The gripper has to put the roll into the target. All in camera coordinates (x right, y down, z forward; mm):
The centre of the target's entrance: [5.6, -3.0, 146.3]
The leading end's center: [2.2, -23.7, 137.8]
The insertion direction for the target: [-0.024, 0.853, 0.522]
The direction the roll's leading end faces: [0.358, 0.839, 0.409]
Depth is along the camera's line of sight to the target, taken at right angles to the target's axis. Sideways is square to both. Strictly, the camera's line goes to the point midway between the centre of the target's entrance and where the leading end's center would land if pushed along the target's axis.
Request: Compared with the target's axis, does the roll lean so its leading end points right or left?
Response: right

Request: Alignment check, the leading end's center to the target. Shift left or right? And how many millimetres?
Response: right, 4.1 mm

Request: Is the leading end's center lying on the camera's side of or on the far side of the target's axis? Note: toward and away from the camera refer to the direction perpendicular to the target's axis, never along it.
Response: far side

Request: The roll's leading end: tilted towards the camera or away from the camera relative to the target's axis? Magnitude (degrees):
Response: towards, 5°
